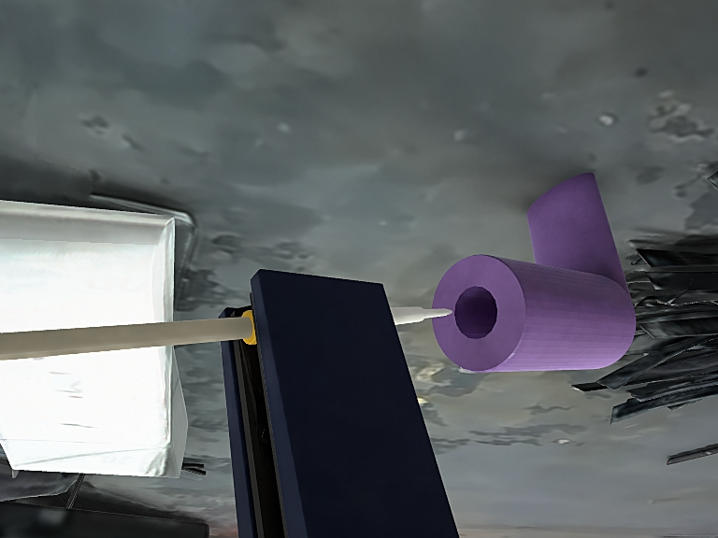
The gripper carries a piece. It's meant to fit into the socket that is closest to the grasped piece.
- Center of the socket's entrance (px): (475, 312)
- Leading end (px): (451, 311)
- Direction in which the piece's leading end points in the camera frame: [0.78, -0.01, 0.63]
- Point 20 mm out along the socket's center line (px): (414, 307)
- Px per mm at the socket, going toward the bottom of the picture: 4.5
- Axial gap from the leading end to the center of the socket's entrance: 2.4 mm
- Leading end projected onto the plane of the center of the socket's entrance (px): (458, 312)
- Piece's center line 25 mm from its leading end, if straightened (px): (370, 305)
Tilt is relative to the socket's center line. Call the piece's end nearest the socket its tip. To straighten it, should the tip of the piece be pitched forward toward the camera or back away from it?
The tip should be pitched back away from the camera.
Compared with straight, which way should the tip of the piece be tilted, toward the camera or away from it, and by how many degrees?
Away from the camera, 3°
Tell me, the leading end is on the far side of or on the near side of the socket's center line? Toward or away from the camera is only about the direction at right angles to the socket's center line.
Far side
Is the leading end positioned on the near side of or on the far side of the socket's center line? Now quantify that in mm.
4.9 mm to the far side
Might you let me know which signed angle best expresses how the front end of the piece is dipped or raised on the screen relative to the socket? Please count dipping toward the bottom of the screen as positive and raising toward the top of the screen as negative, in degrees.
-6°
